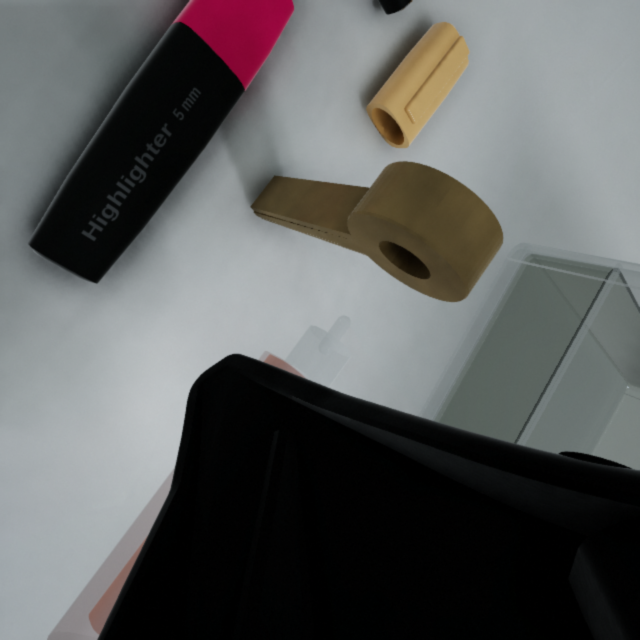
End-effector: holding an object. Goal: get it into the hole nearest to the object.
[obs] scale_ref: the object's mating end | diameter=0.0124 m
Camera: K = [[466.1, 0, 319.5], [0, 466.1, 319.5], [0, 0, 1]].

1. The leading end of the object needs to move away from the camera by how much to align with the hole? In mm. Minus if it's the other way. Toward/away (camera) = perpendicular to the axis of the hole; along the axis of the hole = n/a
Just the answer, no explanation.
-3.7

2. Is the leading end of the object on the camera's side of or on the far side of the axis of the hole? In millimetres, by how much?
3.7 mm to the far side

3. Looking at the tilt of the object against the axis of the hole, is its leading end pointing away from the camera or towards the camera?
away

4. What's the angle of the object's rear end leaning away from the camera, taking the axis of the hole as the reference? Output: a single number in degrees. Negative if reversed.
-8

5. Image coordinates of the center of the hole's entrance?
[404, 260]

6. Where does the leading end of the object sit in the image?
[347, 316]

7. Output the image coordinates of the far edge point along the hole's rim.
[398, 267]

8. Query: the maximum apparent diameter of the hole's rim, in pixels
61

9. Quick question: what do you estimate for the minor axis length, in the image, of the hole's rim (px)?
20

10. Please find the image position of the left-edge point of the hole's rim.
[378, 243]

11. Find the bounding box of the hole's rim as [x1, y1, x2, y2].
[378, 240, 430, 279]

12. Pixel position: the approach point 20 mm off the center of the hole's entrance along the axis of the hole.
[357, 326]

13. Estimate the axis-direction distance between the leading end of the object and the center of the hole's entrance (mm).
18.8

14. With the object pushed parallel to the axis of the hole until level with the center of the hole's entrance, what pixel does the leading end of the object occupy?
[390, 257]

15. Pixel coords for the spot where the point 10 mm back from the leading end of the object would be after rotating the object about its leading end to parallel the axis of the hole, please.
[324, 349]
